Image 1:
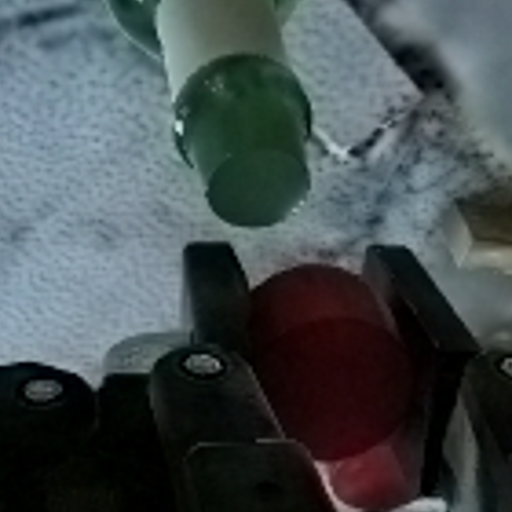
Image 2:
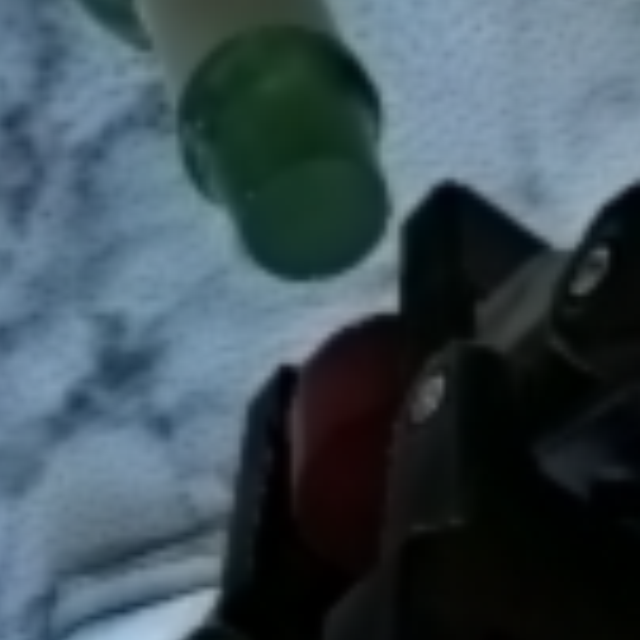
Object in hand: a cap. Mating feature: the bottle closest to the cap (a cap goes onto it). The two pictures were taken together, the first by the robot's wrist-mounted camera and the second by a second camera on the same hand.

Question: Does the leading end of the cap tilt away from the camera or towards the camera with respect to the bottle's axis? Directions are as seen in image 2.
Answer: away
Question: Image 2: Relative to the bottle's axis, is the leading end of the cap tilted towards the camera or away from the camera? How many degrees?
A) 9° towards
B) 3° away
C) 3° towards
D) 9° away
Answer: D
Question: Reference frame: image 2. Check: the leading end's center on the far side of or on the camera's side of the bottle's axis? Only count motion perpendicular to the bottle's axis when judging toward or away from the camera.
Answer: camera's side
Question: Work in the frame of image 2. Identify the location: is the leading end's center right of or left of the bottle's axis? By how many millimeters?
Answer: 1.8 mm right
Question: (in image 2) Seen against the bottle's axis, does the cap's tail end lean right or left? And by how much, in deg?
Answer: 10° left
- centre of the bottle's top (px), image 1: (258, 189)
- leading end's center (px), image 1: (309, 333)
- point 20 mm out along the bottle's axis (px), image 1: (276, 268)
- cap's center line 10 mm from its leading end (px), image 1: (321, 373)
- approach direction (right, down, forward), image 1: [-0.05, -0.62, 0.78]
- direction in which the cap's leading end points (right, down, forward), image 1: [0.00, -0.43, 0.90]
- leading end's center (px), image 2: (408, 406)
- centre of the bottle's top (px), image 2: (317, 221)
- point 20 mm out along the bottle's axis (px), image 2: (360, 332)
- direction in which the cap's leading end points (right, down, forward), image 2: [-0.11, -0.61, 0.79]
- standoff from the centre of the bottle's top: 34.4 mm
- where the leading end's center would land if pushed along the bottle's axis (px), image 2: (327, 204)
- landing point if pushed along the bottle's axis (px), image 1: (272, 187)
